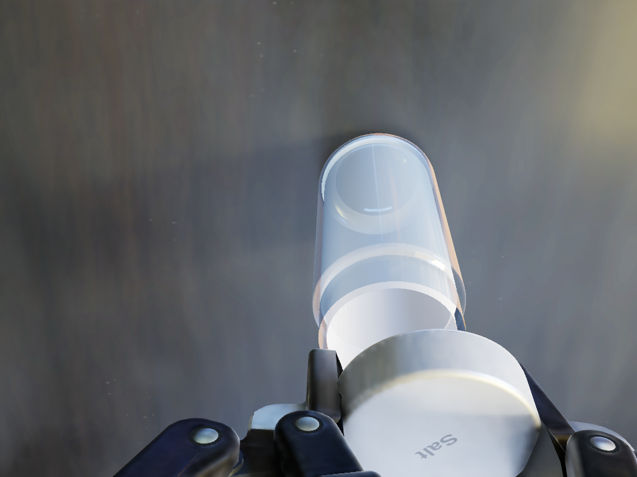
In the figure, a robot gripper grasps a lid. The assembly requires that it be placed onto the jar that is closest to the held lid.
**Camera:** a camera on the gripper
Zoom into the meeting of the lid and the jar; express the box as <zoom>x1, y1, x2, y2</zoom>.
<zoom>250, 117, 610, 477</zoom>
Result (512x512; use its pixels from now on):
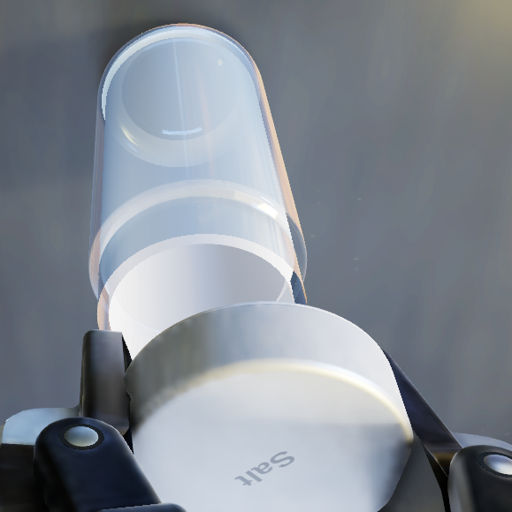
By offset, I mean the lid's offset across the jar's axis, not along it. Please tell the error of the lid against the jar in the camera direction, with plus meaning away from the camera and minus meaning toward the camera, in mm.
-2 mm
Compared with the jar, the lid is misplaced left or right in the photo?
Right
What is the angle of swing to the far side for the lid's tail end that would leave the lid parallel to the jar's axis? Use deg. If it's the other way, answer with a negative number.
0
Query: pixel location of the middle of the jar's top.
[197, 276]
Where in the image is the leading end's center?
[254, 400]
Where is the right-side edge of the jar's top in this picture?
[305, 264]
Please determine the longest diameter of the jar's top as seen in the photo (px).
213 px
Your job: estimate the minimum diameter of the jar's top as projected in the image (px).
161 px
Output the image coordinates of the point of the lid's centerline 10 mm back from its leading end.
[262, 450]
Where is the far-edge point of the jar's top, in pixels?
[208, 351]
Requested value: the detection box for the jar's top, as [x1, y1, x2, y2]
[91, 189, 304, 351]
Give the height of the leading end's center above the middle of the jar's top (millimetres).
35 mm
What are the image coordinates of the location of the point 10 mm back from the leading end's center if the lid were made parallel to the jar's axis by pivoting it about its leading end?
[262, 450]
